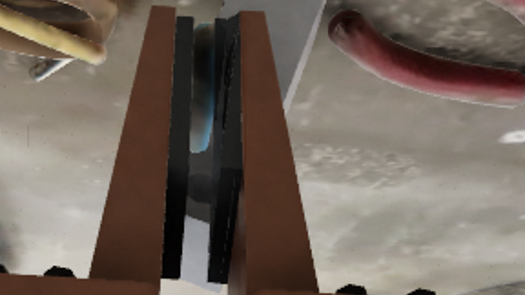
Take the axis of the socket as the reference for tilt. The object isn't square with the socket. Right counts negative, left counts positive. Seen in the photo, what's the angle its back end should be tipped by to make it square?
-1.9°

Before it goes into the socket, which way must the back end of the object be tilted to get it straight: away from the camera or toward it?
The back end must be tilted 12.5° toward the camera.

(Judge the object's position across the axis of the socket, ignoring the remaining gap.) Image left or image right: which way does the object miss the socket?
Image left

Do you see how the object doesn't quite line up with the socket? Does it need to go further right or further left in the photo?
It needs to go further right.

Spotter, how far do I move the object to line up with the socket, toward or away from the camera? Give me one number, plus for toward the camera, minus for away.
+5.4 mm

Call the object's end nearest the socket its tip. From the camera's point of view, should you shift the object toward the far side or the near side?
The near side
